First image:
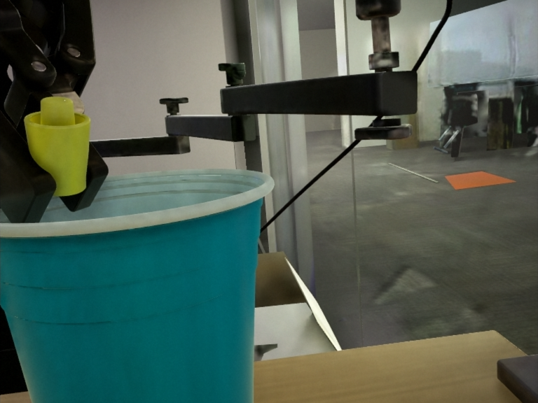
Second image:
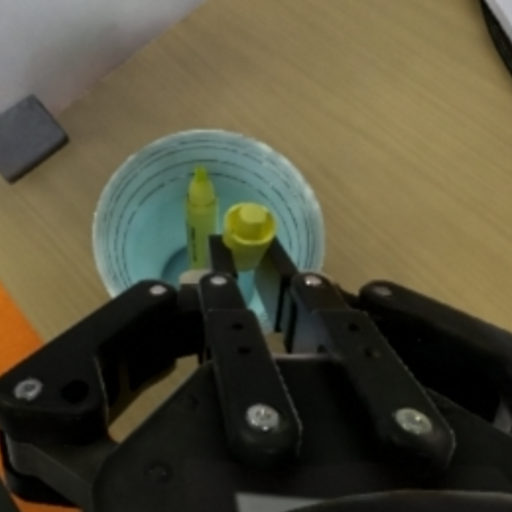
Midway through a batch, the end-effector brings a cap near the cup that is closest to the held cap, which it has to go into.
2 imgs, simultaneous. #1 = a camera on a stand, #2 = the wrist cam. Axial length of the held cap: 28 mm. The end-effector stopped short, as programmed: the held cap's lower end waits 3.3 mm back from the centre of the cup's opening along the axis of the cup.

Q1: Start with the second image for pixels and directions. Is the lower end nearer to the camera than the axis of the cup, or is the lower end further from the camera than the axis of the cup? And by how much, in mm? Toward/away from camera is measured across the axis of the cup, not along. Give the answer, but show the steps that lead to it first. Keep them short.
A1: The second image: lower end at (241, 256), cup at (204, 228)
The first image: lower end at (61, 186), cup at (124, 190)
Let g be the gap along the axis, d the offset away from the second image's camera, and s the offset to the right in the second image
s ≈ 15.9 mm
In the second image it looks -10.8 mm out along the axis: 0.34 g + 0.93 d - 0.13 s = -10.8
In the first image it looks 3.4 mm out along the axis: 0.99 g - 0.12 d - 0.07 s = 3.4
Solving: g = 3.3 mm, d = -10.6 mm
=> nearer, 10.6 mm

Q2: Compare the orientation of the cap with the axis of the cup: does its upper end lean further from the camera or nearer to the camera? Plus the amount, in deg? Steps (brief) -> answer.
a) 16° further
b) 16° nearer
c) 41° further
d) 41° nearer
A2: If it were straight, the cap would be seen about 17° from end-on
It's seen about 33° from end-on
Its upper end leans 33 - 17 = 16° further from the camera, so its lower end points nearer to the camera
=> a

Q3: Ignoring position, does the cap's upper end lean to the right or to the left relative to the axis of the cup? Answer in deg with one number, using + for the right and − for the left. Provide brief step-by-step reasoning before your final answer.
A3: Lower end at (241, 256)
20 mm back along its center line: (249, 226)
If it were straight, that would be at (245, 240)
The difference has a component of 2.1 px to the right
At about 2.87 px/mm, that's 2.1 / 2.87 = 0.7 mm
Its upper end leans asin(0.7 / 20) = 2° that way, so its lower end points to the left
=> 2

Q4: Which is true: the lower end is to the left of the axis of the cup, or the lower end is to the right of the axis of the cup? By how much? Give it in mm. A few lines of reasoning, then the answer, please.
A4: Lower end at (241, 256), cup at (204, 228)
Gap along the axis ≈ 3.3 mm
Pushed straight in, it lands at (240, 258)
Its miss has a component of 39.2 px to the right
Scale that way ≈ 2.46 px/mm
Offset = 39.2 / 2.46 = 15.9 mm
=> right, 15.9 mm
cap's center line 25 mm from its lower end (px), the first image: (57, 109)
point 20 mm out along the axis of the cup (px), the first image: (116, 128)
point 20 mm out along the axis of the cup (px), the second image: (205, 210)
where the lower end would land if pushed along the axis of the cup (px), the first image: (62, 197)

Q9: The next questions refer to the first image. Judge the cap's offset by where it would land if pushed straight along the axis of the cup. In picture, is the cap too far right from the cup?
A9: No

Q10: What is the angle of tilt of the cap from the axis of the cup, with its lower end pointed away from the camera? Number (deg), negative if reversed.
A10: 16

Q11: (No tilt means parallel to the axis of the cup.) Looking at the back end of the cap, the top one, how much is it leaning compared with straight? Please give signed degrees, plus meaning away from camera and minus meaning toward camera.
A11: -16°
